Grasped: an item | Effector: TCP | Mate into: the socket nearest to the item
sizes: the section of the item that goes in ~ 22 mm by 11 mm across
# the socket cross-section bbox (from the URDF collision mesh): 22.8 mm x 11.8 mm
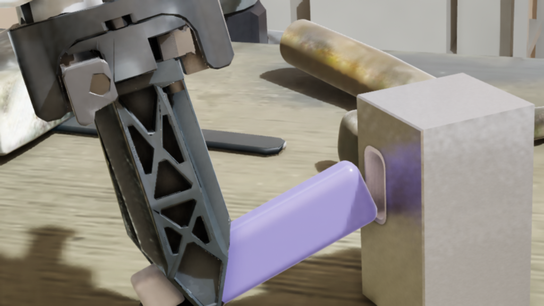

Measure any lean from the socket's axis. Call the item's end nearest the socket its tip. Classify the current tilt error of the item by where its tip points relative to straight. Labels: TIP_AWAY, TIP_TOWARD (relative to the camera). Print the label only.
TIP_TOWARD
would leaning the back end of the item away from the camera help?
no
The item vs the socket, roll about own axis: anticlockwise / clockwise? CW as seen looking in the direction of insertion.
anticlockwise
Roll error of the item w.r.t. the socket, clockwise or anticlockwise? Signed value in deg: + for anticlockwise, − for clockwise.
7
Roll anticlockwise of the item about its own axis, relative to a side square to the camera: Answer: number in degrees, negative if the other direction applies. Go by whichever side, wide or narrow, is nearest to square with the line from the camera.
-23
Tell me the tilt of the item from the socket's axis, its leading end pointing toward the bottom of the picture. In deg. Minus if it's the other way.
-15
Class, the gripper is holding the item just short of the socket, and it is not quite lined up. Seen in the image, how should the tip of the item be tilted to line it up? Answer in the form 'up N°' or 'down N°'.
down 15°
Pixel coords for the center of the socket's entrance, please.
(375, 185)
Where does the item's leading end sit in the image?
(365, 186)
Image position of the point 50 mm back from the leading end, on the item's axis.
(230, 261)
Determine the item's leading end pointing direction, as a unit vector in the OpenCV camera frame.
[0.87, -0.48, 0.11]
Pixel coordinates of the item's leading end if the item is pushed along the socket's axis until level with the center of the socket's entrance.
(376, 183)
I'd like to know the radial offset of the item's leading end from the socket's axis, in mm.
0.9 mm
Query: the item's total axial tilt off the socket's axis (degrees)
23 degrees
